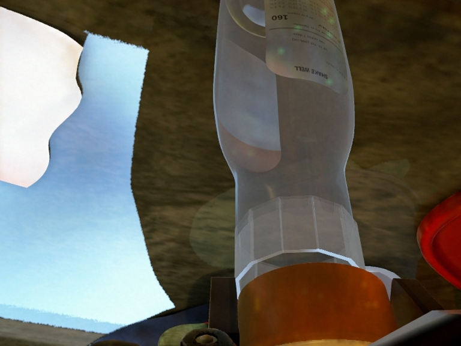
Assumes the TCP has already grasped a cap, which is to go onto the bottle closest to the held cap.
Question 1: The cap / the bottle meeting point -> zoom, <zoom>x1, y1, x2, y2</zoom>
<zoom>201, 86, 461, 346</zoom>
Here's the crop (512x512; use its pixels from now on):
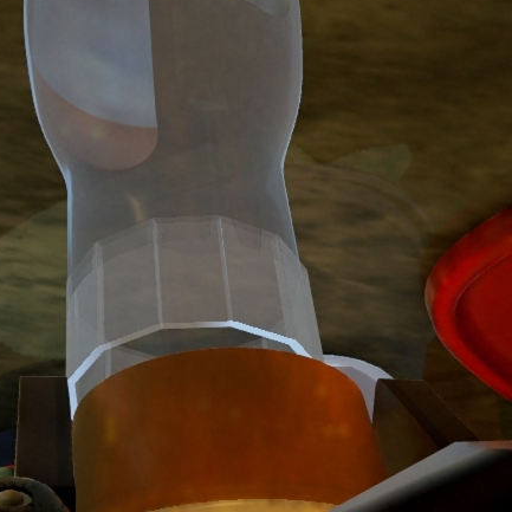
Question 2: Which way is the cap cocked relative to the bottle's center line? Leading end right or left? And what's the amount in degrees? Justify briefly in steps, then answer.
Leading end at [217, 420]
10 mm back along its center line: [224, 482]
If it were straight, that would be at [223, 479]
The difference has a component of 0.6 px right
At about 6.76 px/mm, that's 0.6 / 6.76 = 0.1 mm
Its tail end leans asin(0.1 / 10) = 1° that way, so its leading end points left
So: left, 1°
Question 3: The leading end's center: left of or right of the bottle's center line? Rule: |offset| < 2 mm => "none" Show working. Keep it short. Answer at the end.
Leading end at [217, 420], bottle at [195, 396]
Gap along the axis ≈ 3.5 mm
Pushed straight on, it lands at [215, 401]
Its miss has a component of 19.3 px right
Scale that way ≈ 6.4 px/mm
Offset = 19.3 / 6.4 = 3.0 mm
So: right
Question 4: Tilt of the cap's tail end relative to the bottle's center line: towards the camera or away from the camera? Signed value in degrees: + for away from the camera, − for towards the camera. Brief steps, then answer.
Leading end at [217, 420]
10 mm back along its center line: [224, 482]
If it were straight, that would be at [223, 479]
The difference has a component of 2.5 px away from the camera
At about 3.24 px/mm, that's 2.5 / 3.24 = 0.8 mm
Its tail end leans asin(0.8 / 10) = 5° that way, so its leading end points towards the camera
So: 5
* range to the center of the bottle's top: 17.2 cm
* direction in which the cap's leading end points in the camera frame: [-0.01, -0.77, 0.64]
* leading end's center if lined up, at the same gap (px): [197, 415]
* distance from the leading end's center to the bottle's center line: 3.5 mm
